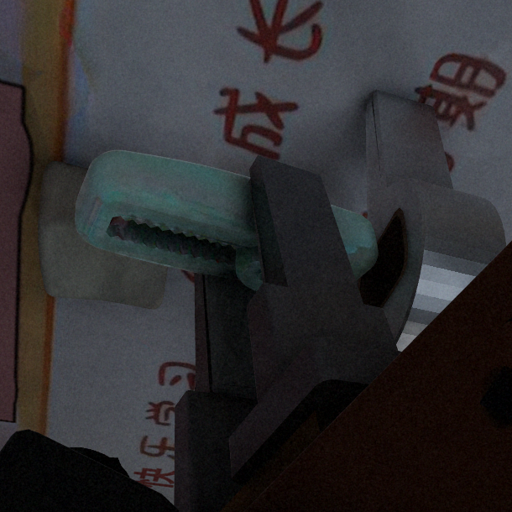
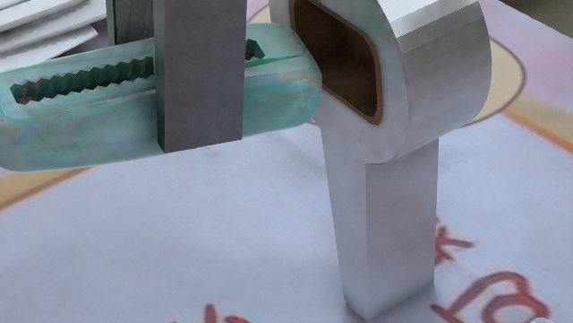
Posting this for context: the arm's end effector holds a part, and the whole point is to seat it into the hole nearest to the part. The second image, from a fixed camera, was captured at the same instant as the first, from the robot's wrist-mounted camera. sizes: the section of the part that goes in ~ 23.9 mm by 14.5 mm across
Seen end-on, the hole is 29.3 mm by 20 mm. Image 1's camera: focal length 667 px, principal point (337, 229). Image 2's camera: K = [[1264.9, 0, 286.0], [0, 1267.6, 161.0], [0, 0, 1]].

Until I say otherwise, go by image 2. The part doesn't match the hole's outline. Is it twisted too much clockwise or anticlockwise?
clockwise

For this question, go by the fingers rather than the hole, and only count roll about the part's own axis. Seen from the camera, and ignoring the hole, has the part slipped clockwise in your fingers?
Yes

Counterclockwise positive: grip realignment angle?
+11.3°

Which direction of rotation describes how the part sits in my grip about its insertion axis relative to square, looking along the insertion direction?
Clockwise

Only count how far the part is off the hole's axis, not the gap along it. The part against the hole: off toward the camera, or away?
away

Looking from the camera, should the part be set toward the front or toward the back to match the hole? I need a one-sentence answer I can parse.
It should be set toward the front.

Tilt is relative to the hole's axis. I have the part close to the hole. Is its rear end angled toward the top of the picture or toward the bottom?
Top

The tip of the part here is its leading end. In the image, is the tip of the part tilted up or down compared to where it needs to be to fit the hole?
down

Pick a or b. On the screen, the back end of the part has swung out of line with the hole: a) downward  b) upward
b

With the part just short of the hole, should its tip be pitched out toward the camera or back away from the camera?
Back away from the camera

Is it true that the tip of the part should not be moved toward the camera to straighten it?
Yes

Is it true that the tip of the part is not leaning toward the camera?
No
